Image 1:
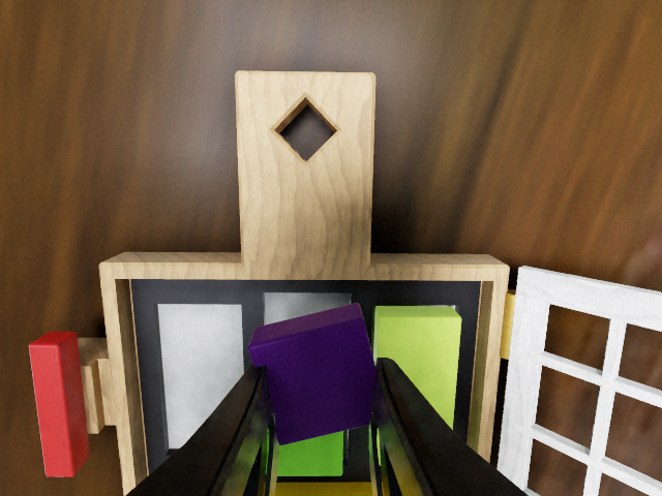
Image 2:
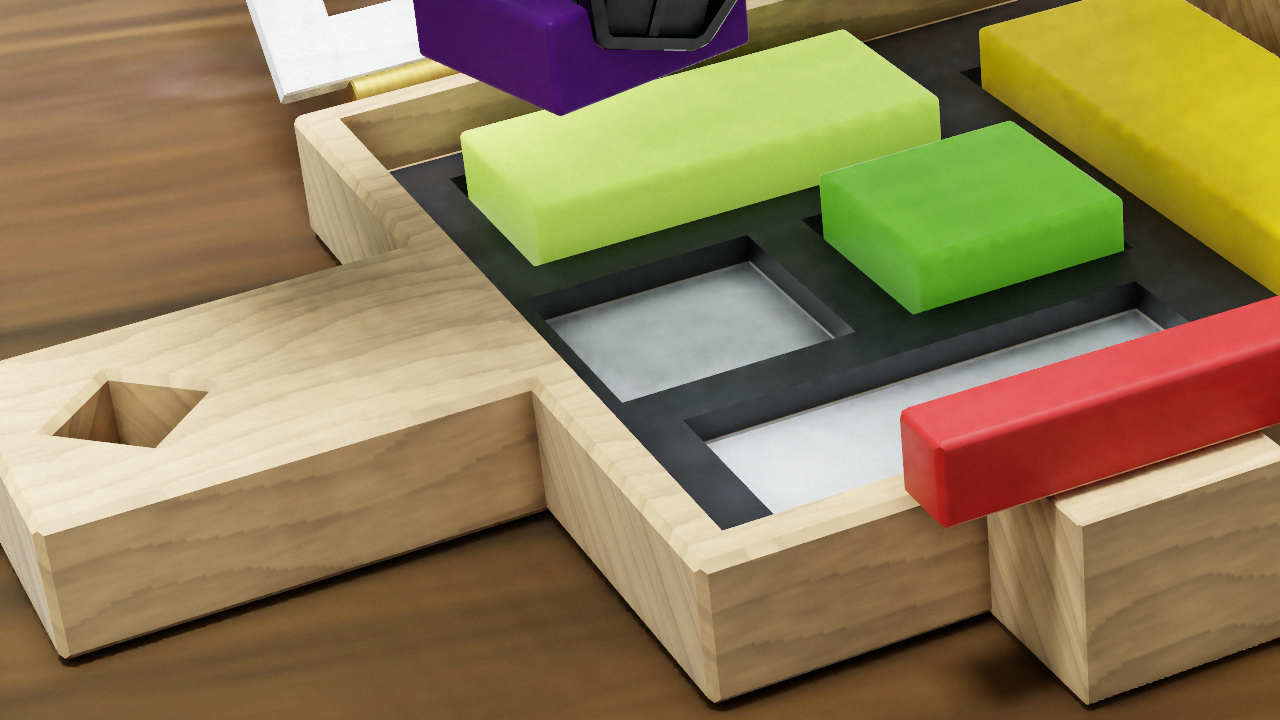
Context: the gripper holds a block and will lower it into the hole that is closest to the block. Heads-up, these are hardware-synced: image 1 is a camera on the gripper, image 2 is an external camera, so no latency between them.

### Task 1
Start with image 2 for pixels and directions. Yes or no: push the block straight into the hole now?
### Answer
No. Roll the block 15° clockwise, as seen from its back end. Move the block 8.6 mm to the right and 1.7 mm nearer to the camera. Then slide it straight in.
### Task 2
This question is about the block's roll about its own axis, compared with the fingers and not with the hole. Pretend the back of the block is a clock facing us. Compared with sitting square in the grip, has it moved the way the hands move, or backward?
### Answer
It has moved backward, 13°.
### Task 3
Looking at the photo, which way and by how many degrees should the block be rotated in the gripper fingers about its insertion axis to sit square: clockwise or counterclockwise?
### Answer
clockwise, 13°
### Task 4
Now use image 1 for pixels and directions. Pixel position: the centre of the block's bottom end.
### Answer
(319, 361)
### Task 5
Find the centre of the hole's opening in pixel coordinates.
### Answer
(307, 334)
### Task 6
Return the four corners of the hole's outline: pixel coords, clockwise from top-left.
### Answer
(262, 292), (351, 292), (349, 373), (264, 373)
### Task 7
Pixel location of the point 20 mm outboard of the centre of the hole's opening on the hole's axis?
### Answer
(304, 361)
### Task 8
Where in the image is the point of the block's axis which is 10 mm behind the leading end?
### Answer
(319, 382)
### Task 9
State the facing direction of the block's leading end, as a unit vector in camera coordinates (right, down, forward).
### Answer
[-0.03, -0.22, 0.98]
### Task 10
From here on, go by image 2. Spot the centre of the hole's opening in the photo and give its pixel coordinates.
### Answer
(687, 315)
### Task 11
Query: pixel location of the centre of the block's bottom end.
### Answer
(583, 50)
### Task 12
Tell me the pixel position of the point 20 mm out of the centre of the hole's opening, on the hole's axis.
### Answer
(671, 162)
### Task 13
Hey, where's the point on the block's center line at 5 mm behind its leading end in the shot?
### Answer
(579, 9)
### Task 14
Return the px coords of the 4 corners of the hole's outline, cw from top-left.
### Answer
(523, 299), (747, 234), (857, 332), (621, 403)
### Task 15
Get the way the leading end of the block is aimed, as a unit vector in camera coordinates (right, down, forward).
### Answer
[0.09, 0.88, 0.46]
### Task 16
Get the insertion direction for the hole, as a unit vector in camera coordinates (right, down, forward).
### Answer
[0.10, 0.87, 0.48]
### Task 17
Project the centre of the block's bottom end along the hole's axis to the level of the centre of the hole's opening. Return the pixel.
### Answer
(614, 316)
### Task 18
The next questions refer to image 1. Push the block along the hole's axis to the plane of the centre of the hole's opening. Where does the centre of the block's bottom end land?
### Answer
(320, 313)
